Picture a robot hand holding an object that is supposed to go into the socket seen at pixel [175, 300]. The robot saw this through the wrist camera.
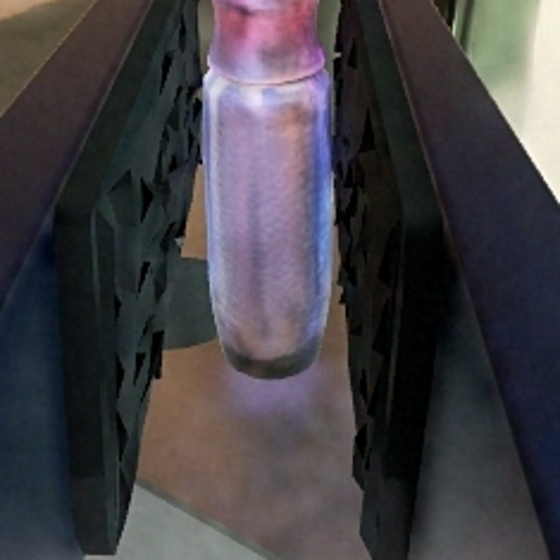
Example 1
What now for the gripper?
Shift the object 12.3 mm left and 13.5 mm farther from the camera. Then guide it straight in.
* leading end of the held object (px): x=271, y=351
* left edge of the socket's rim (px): x=102, y=305
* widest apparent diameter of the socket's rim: 144 px
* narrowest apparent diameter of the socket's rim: 90 px
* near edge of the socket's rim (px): x=174, y=349
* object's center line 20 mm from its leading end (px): x=269, y=214
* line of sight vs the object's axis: 48.9°
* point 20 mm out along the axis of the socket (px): x=165, y=174
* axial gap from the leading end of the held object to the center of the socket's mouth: 1.4 mm
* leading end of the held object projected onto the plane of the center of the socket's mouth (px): x=271, y=360
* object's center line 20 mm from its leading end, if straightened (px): x=267, y=214
